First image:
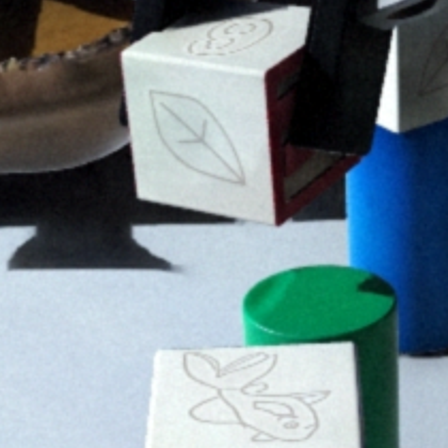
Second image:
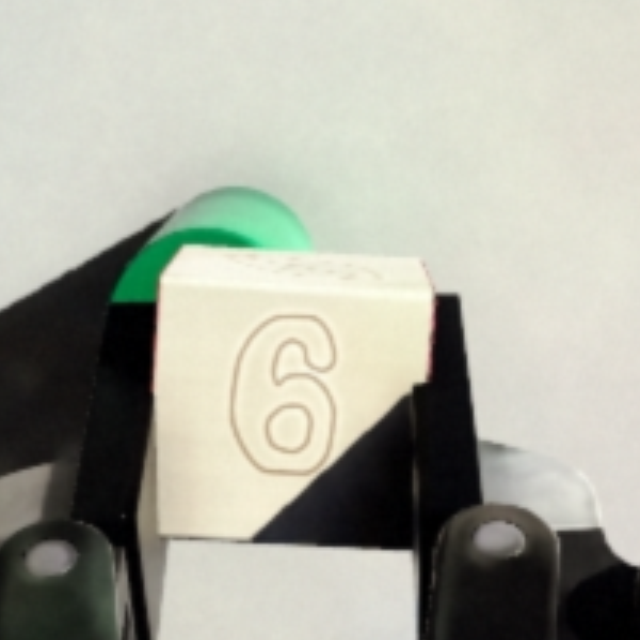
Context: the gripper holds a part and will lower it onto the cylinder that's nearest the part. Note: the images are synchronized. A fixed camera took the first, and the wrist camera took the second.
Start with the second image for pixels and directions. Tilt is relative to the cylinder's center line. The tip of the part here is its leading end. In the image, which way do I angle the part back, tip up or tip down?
Tip up
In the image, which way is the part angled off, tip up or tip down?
Tip down
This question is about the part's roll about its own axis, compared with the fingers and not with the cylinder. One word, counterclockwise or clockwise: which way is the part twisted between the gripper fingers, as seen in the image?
clockwise
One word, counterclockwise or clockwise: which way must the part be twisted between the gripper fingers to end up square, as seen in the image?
counterclockwise
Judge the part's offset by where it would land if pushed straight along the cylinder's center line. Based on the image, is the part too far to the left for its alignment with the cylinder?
No
